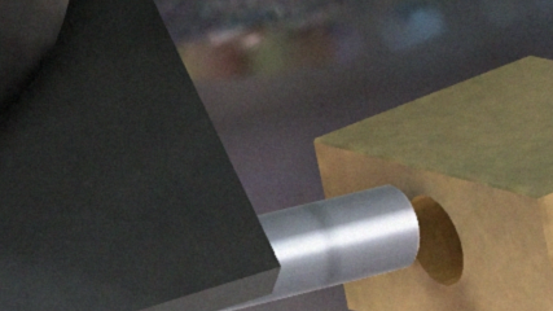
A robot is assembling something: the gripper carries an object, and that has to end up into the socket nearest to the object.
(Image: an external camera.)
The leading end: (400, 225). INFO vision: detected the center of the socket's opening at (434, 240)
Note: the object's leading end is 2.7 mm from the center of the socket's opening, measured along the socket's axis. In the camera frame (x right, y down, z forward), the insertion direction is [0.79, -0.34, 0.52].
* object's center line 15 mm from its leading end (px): (298, 249)

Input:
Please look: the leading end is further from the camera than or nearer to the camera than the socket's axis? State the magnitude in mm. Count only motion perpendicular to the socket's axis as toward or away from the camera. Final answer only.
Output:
further, 1.9 mm

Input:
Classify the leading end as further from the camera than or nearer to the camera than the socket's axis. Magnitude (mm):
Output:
further, 1.9 mm
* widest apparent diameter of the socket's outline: 96 px
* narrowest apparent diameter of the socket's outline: 48 px
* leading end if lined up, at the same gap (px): (417, 247)

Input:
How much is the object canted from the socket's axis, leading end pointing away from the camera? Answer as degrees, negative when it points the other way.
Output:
-1

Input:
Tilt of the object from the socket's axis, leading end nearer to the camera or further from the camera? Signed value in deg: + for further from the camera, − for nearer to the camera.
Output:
-1
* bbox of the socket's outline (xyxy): [406, 195, 463, 286]
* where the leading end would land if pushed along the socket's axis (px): (417, 218)

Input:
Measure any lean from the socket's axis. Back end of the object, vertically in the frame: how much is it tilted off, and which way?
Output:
7°, up

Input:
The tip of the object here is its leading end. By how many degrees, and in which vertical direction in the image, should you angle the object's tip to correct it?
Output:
7° up
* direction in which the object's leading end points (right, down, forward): [0.84, -0.22, 0.50]
